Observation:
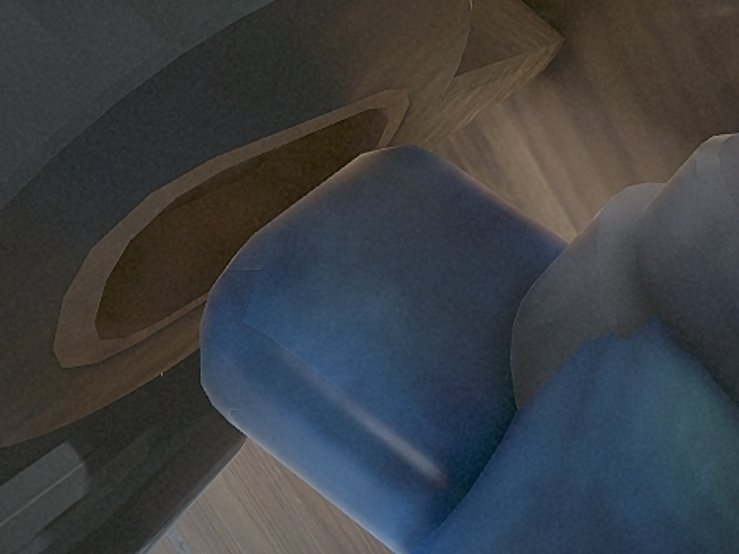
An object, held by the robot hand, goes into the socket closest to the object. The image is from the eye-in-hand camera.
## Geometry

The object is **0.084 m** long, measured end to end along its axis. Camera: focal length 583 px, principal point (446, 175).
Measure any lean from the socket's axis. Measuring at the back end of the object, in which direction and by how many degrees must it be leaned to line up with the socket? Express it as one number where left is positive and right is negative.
+9°
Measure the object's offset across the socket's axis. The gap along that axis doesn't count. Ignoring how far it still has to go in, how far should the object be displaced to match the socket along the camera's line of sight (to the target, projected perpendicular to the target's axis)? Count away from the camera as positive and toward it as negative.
+2.9 mm
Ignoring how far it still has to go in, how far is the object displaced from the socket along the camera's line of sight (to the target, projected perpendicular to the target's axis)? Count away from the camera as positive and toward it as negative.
-2.9 mm
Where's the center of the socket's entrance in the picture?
(265, 214)
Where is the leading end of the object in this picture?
(287, 227)
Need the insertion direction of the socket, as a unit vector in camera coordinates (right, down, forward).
[-0.71, -0.68, 0.15]
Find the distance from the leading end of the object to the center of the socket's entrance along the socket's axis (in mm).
3.7 mm
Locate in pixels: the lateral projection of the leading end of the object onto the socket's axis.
(287, 237)
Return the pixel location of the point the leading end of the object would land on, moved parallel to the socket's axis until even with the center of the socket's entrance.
(264, 203)
